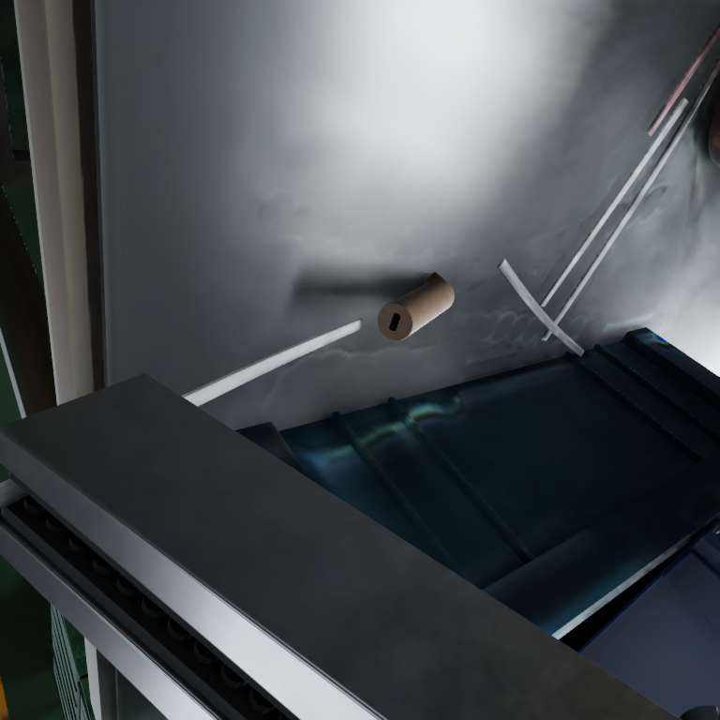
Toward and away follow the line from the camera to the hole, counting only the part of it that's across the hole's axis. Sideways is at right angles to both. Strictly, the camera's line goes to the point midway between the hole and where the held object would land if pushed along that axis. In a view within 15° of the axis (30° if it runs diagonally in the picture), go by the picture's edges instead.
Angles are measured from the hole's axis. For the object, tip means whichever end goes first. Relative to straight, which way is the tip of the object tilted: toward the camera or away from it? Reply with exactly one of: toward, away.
away
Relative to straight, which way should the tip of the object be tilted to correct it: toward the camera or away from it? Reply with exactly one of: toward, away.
toward
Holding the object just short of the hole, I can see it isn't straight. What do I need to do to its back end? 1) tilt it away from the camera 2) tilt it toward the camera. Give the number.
1
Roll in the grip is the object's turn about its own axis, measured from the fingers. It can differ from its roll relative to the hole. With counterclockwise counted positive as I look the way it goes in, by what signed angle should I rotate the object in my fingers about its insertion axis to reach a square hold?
-7°
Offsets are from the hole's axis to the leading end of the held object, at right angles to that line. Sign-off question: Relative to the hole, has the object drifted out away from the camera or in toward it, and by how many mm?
Out away from the camera, 9 mm
